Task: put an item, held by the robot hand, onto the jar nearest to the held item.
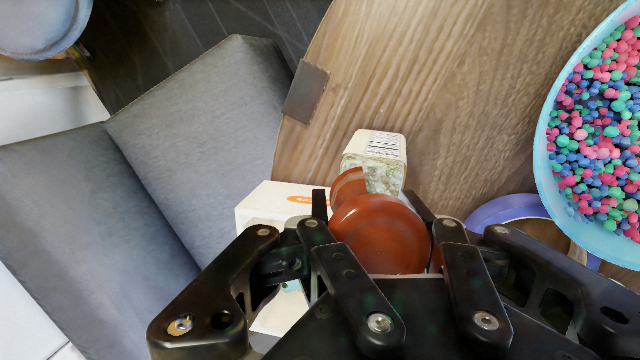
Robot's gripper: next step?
Swing the item's rear end 14° to the left and 11° away from the viewer, pivoting on its leading end. Shift the item 7 mm to the left and 4 mm away from the viewer. Then push it straight on.
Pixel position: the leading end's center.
[372, 240]
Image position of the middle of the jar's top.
[363, 208]
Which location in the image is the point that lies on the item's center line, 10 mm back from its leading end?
[377, 250]
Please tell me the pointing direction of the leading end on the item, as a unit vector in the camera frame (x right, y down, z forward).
[-0.04, -0.24, 0.97]
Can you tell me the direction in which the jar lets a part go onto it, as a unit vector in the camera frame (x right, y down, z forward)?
[0.23, -0.37, 0.90]
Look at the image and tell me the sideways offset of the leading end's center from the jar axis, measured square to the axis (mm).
8
